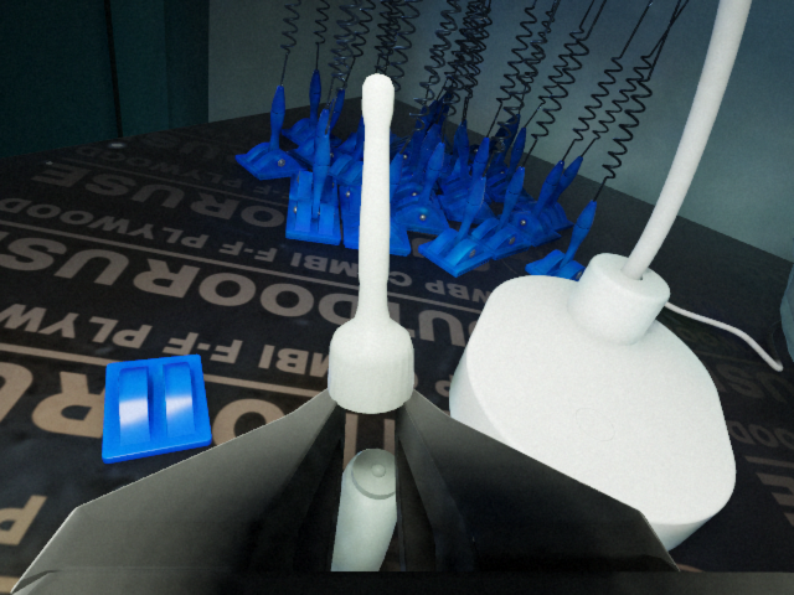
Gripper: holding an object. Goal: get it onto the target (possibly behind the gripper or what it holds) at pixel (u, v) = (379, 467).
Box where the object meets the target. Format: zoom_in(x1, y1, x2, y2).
zoom_in(160, 270, 460, 570)
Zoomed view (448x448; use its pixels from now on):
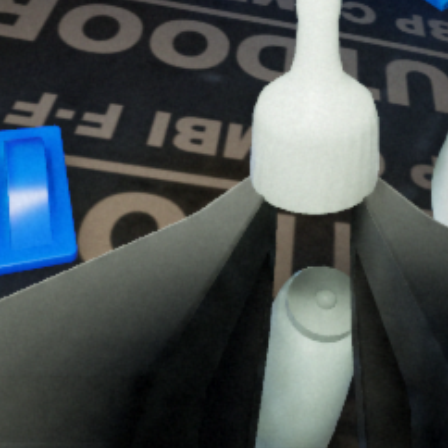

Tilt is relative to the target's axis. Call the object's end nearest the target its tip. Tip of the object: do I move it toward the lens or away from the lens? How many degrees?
Away from the lens, 9.9°

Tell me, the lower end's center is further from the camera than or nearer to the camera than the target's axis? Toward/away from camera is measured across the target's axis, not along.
Nearer

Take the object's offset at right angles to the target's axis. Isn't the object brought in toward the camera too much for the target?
Yes

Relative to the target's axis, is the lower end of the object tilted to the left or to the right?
Right

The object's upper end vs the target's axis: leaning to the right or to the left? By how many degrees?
Left, 13.5°

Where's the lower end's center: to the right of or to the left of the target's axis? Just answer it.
Left
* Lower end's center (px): (314, 175)
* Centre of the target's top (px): (327, 294)
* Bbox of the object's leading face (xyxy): [250, 141, 378, 215]
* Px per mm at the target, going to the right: 5.8
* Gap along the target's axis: 31.7 mm
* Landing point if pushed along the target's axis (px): (275, 301)
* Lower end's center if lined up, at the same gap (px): (374, 170)
